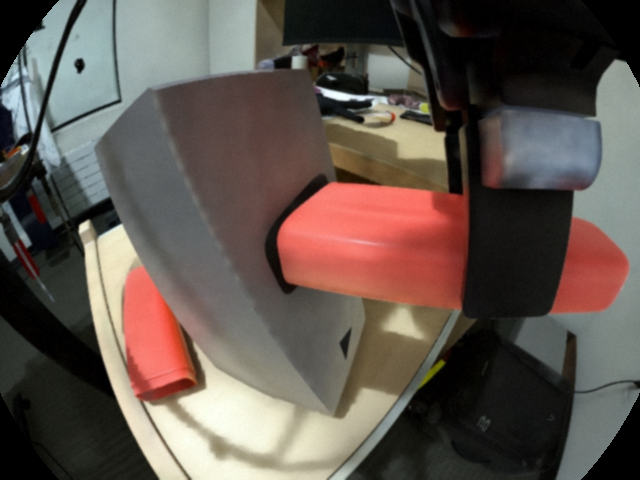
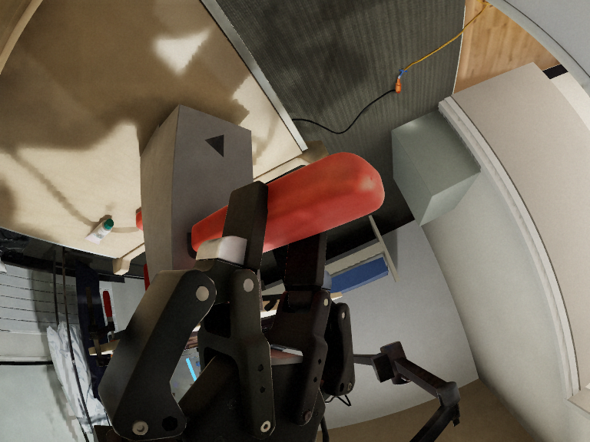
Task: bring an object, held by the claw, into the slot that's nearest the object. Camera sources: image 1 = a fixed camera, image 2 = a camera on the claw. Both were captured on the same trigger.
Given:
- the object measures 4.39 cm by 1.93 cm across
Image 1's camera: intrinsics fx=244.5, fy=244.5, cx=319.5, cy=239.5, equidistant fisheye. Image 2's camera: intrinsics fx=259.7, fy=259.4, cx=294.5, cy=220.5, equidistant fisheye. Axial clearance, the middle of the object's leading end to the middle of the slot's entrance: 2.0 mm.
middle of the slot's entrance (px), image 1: [308, 225]
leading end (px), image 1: [314, 224]
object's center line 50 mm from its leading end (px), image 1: [476, 243]
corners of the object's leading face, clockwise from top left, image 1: [273, 227], [334, 177], [337, 222], [285, 291]
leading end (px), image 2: [220, 242]
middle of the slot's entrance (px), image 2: [219, 242]
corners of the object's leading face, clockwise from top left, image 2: [191, 221], [246, 234], [247, 261], [190, 252]
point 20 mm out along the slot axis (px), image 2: [237, 238]
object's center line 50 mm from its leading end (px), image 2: [275, 218]
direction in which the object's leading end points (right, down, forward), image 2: [-0.75, 0.30, 0.58]
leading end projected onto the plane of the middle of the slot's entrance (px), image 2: [219, 243]
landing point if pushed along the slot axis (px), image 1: [308, 224]
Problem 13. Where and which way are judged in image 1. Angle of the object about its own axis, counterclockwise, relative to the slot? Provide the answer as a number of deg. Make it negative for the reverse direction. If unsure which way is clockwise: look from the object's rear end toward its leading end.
-8
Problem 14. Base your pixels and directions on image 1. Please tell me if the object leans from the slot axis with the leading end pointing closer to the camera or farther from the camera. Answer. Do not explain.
closer
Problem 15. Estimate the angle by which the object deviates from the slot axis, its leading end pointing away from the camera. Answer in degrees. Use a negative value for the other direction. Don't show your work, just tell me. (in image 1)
-3
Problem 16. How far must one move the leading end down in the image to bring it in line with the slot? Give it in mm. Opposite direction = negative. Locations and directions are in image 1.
0
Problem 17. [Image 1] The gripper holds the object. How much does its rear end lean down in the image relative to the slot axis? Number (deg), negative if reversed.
6
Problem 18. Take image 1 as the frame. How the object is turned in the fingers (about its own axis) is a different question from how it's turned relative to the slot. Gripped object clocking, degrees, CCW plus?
+7°
